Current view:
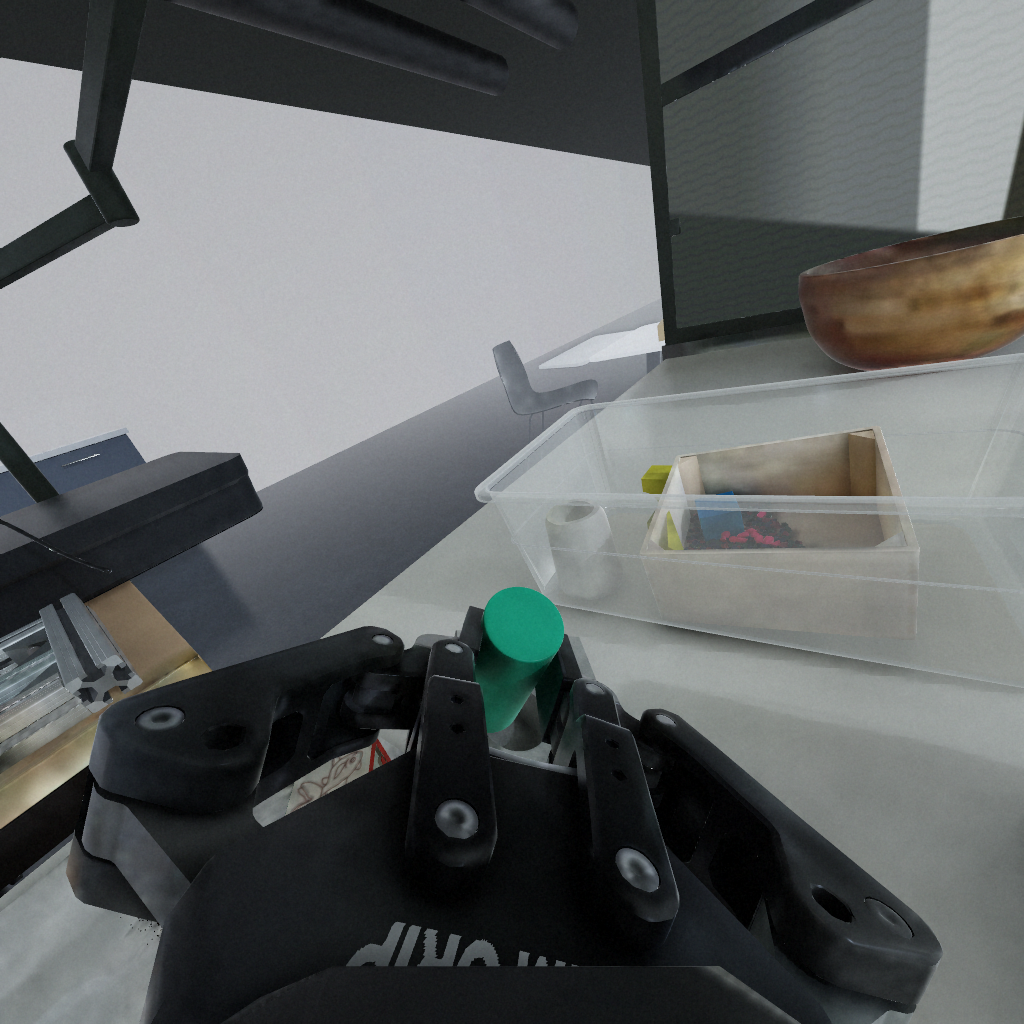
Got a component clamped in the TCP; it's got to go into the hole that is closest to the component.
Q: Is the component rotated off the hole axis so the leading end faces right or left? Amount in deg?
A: 6° left

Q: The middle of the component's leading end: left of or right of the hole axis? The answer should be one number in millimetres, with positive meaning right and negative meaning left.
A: -13.2

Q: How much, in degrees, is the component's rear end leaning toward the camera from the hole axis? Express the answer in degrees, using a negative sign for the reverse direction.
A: 15

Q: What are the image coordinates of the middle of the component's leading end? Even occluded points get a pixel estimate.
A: (488, 697)

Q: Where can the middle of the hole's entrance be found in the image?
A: (514, 716)

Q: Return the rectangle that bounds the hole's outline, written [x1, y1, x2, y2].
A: [479, 685, 548, 751]

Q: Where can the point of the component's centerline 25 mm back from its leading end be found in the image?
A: (501, 671)

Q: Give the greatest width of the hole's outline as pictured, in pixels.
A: 73

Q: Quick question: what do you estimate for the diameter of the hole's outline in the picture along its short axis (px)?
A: 61

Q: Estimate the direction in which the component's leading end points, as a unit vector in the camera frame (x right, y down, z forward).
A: [-0.25, 0.71, 0.66]

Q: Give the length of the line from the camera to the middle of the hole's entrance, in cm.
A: 20.3 cm

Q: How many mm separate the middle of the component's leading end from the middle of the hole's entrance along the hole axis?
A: 7.4 mm

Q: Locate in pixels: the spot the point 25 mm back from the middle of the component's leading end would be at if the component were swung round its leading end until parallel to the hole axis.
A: (499, 655)

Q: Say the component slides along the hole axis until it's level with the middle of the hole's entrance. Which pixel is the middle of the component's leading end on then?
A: (484, 708)
